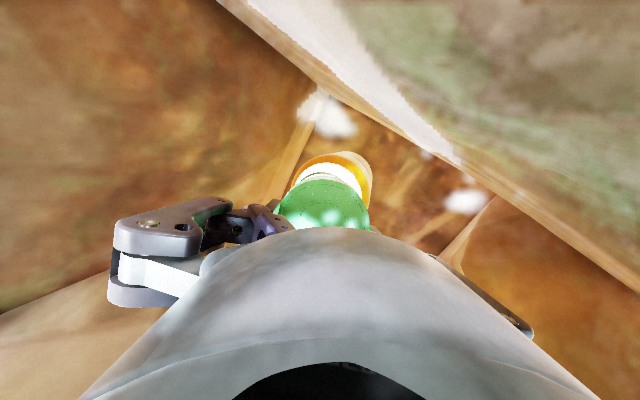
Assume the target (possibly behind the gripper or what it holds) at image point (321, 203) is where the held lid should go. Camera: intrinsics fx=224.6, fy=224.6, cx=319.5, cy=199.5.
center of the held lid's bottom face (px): (322, 218)
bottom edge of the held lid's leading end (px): (322, 257)
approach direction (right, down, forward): [0.25, -0.22, 0.94]

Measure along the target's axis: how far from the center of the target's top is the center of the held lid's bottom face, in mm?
Unclear at this size: roughly 29 to 52 mm. A closer look would settle it.
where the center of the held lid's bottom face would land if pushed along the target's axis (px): (330, 208)

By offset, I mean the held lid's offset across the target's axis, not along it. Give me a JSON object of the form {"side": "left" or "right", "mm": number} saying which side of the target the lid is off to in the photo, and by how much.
{"side": "right", "mm": 8.6}

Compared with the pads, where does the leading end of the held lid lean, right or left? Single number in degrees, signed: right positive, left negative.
0

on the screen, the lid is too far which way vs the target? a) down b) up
a

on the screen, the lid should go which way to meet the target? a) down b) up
b

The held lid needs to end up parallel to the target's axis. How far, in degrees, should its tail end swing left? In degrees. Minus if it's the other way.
13

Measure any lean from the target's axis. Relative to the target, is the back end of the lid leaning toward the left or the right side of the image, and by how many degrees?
Toward the right side, 13 degrees

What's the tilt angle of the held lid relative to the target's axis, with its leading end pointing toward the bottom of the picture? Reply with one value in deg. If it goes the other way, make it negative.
-1
